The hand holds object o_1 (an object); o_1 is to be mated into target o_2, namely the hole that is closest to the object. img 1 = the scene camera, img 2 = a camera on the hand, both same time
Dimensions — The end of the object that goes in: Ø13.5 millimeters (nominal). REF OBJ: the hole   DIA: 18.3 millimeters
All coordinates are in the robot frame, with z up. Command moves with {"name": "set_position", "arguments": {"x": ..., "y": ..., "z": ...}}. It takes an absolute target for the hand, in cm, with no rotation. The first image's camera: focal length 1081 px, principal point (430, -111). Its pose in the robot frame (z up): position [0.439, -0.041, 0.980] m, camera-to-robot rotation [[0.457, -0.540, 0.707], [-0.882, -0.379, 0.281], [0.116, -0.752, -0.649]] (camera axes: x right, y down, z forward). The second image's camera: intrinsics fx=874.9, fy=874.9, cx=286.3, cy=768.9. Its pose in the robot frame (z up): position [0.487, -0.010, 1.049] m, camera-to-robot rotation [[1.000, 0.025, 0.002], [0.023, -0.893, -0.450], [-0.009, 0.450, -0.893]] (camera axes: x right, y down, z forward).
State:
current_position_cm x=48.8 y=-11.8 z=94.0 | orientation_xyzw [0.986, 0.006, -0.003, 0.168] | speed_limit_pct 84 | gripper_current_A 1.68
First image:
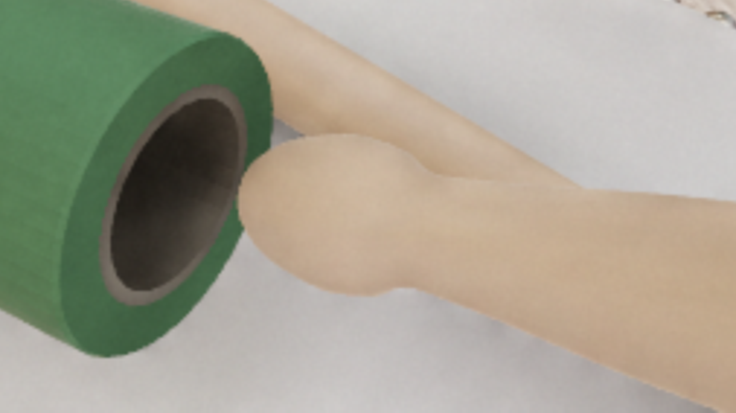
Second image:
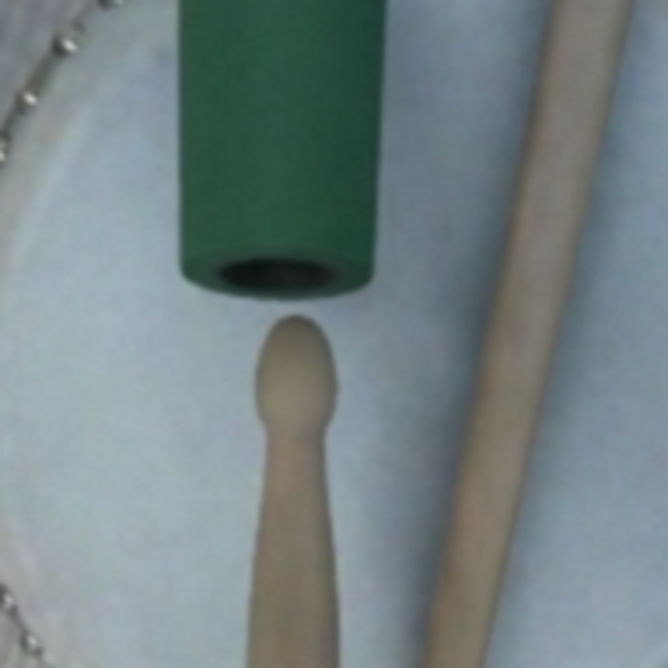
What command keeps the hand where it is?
{"name": "set_position", "arguments": {"x": 48.8, "y": -11.8, "z": 94.0}}
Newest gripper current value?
1.68 A
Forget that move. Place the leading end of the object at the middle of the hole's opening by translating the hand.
{"name": "set_position", "arguments": {"x": 48.5, "y": -11.2, "z": 93.9}}
